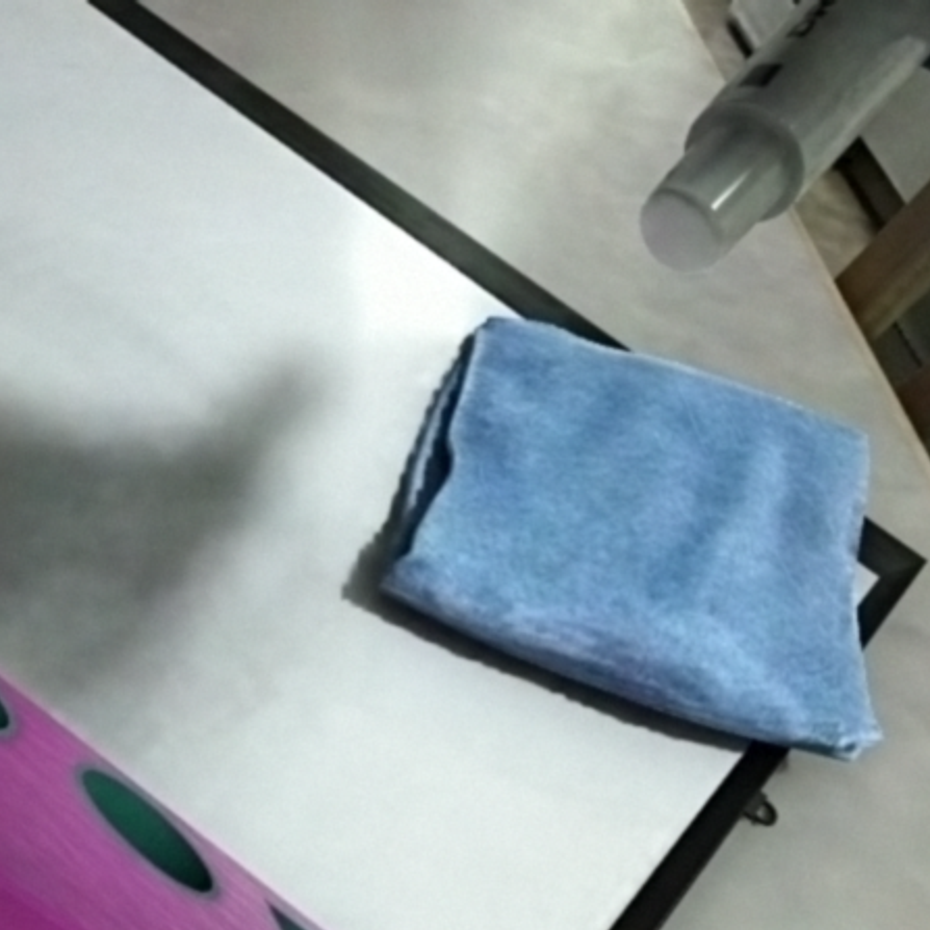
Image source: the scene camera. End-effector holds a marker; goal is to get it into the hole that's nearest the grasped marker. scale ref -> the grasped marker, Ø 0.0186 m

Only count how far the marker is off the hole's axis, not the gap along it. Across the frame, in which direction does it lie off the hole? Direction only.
left
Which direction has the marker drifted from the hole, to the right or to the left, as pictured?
It has drifted to the left.
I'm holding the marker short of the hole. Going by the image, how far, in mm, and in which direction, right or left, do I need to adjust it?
3 mm, right
